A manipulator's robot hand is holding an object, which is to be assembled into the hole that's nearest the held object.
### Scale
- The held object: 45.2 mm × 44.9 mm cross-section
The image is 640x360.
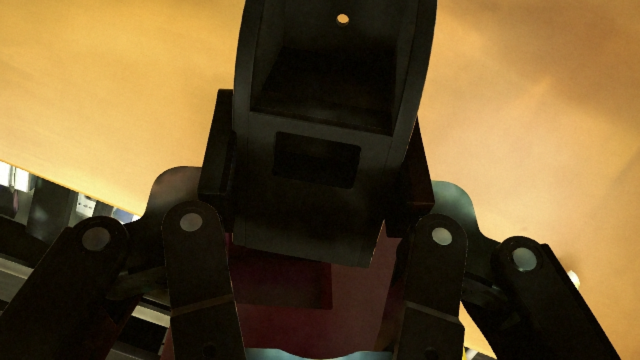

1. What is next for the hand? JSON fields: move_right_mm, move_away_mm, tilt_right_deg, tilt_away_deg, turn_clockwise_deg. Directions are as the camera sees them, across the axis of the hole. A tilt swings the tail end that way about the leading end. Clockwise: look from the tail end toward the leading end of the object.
{"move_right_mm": -10.3, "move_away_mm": 4.2, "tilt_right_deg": 0, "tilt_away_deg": 0, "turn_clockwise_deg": -8}
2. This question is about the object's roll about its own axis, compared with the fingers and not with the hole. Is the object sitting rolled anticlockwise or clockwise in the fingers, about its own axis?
clockwise
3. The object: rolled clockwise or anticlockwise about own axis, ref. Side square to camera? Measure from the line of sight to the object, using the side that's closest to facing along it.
clockwise
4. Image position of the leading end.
(309, 210)
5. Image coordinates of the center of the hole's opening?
(276, 257)
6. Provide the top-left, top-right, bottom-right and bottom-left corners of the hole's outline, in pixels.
(228, 213), (329, 222), (332, 310), (210, 301)
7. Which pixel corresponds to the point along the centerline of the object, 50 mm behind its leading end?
(329, 87)
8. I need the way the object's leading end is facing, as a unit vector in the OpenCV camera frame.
[-0.13, 0.76, 0.64]
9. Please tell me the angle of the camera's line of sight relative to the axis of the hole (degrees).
39°
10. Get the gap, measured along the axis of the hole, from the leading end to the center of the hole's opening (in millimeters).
33.7 mm
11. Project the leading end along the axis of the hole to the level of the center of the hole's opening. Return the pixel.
(299, 268)
